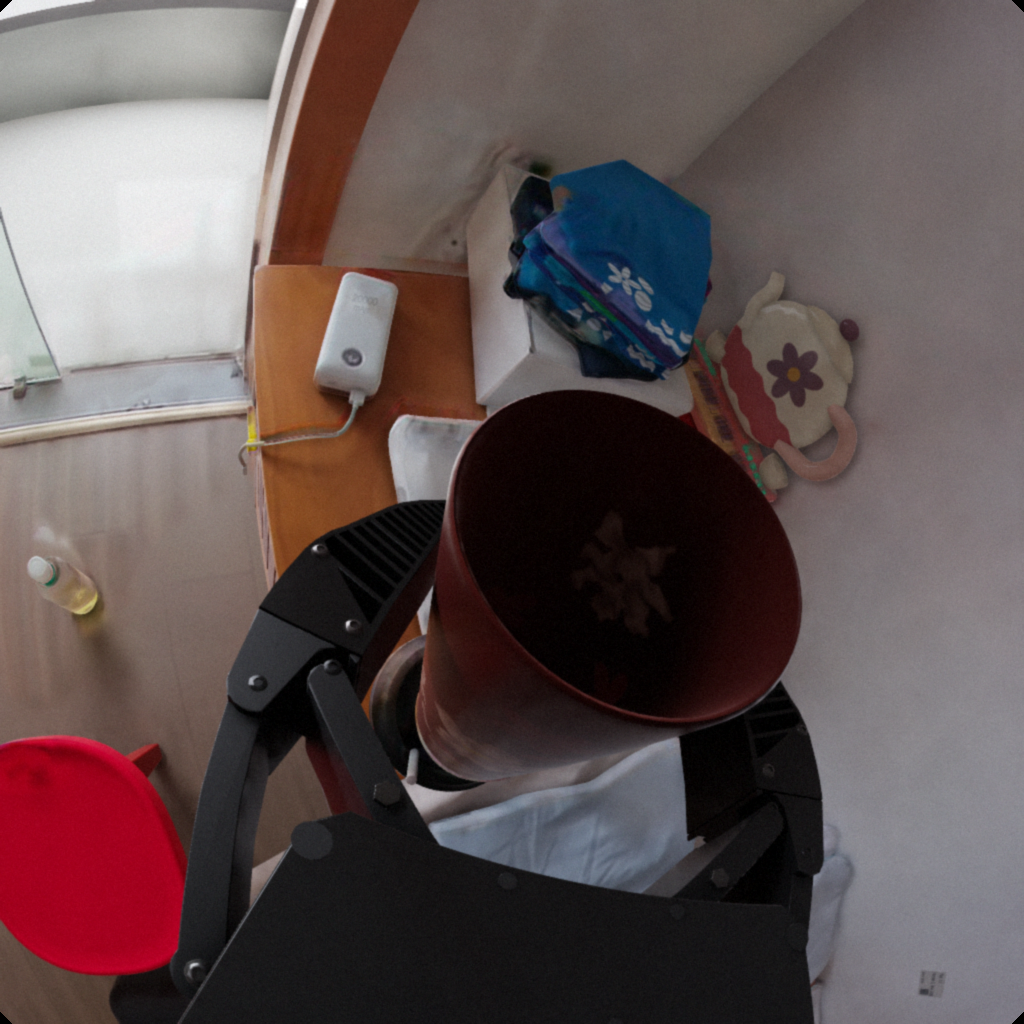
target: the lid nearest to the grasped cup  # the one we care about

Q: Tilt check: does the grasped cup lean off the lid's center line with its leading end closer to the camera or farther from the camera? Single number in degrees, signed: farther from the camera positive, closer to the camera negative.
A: 13

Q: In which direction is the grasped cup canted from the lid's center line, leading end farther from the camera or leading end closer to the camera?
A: Farther

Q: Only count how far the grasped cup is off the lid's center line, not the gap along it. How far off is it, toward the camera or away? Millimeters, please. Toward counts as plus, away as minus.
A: -3.2 mm

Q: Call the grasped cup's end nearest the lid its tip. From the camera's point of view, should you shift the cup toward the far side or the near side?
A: The near side

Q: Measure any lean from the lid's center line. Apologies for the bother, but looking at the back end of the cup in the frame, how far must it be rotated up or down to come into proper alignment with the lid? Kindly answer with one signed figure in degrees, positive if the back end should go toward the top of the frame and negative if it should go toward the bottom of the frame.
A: -14°

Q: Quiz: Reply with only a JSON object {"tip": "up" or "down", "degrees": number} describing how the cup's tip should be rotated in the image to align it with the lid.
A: {"tip": "up", "degrees": 14}

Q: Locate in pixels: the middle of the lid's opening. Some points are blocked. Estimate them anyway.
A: [459, 711]

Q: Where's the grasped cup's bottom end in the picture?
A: [480, 719]

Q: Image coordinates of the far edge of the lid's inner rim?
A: [518, 717]

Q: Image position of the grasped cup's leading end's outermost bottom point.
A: [478, 781]

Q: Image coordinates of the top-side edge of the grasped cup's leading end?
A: [482, 660]

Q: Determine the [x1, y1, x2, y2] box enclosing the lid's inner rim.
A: [395, 648, 517, 776]

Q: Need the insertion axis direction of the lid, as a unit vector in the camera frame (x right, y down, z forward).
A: [-0.46, 0.33, 0.82]

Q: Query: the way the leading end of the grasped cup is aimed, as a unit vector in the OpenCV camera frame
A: [-0.26, 0.59, 0.77]

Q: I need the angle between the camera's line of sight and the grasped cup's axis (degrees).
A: 18°

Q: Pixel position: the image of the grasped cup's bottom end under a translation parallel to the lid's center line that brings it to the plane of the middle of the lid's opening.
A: [464, 717]

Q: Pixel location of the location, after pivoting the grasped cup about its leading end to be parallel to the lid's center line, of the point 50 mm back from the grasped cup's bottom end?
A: [529, 723]
